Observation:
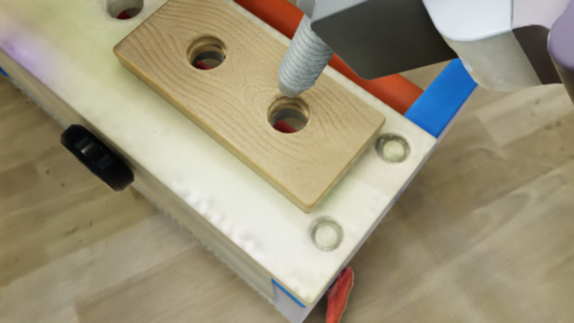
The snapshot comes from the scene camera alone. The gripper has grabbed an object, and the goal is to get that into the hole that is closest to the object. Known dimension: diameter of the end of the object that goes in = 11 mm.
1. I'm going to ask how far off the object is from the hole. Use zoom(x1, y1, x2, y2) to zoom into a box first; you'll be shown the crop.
zoom(210, 0, 380, 170)
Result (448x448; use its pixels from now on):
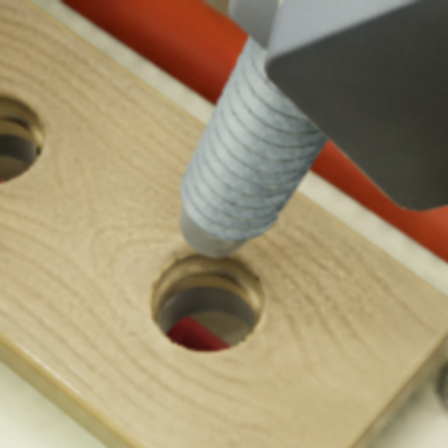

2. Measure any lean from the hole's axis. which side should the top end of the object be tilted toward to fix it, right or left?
left

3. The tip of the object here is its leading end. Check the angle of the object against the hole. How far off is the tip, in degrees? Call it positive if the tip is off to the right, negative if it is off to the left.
-14°

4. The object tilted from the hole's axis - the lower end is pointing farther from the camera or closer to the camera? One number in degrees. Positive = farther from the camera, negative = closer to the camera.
3

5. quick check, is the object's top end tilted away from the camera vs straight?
no

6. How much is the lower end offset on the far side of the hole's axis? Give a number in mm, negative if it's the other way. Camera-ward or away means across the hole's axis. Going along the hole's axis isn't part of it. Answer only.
4.2
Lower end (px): x=212, y=227
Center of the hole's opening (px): x=206, y=300
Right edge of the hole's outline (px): x=263, y=301
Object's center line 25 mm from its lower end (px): x=278, y=110
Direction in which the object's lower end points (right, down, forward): [-0.25, 0.31, 0.92]
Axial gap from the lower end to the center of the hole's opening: 10.2 mm
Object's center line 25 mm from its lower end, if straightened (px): x=214, y=93
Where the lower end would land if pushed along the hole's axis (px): x=212, y=270
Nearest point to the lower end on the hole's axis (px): x=207, y=259
